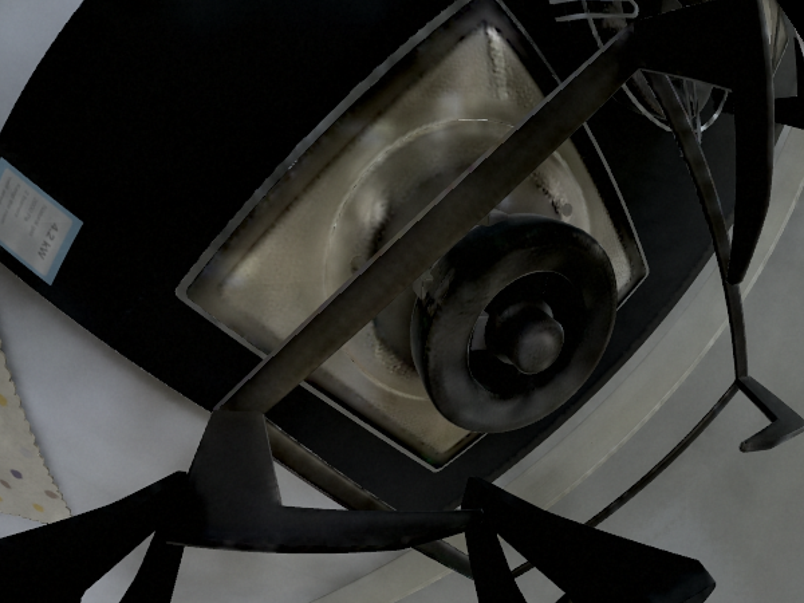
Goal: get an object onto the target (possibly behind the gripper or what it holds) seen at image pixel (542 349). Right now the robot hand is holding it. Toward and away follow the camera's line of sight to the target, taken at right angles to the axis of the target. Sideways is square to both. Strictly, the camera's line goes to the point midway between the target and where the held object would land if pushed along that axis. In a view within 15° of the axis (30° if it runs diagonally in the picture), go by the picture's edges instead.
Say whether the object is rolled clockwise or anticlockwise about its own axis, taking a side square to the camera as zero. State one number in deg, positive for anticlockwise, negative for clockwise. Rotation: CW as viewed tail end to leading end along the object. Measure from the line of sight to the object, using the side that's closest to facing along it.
-8
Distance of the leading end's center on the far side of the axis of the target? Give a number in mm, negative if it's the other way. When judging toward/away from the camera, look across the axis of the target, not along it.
-0.1
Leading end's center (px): (586, 400)
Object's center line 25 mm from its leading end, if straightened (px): (619, 437)
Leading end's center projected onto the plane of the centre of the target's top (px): (539, 352)
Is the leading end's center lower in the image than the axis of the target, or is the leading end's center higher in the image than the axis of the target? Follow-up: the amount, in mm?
1.6 mm lower
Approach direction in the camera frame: [-0.10, -0.47, 0.88]
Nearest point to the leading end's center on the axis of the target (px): (589, 397)
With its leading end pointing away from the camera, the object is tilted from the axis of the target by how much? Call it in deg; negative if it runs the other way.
8
